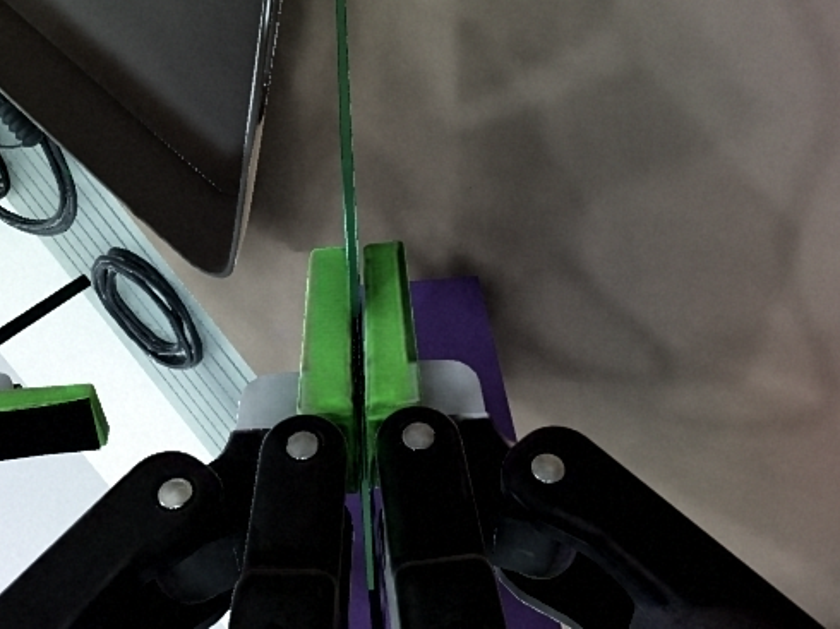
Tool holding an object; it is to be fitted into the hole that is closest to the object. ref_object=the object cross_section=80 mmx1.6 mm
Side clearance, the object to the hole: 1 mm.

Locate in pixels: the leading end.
(364, 441)
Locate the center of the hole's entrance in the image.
(366, 483)
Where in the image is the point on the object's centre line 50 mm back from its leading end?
(356, 305)
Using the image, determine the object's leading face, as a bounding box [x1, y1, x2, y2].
[356, 327, 374, 589]
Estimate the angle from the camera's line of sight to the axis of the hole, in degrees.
32°
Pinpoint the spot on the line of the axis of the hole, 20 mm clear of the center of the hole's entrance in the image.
(363, 442)
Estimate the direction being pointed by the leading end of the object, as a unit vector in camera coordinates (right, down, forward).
[0.02, 0.76, 0.65]
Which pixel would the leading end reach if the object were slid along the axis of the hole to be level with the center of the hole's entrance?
(367, 495)
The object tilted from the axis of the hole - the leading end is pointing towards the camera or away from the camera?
Towards
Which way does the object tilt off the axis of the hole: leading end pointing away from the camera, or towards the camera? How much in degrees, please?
Towards, 2°
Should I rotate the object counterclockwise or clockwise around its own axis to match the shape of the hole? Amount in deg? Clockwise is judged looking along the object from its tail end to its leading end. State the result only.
Counterclockwise, 2°
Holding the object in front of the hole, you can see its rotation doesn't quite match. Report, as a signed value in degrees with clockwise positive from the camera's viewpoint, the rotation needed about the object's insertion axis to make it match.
-2 degrees
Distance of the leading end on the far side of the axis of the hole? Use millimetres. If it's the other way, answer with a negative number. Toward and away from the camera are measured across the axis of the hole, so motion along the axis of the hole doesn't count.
-3.6
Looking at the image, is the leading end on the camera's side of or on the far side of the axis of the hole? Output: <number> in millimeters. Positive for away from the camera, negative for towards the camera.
-3.6
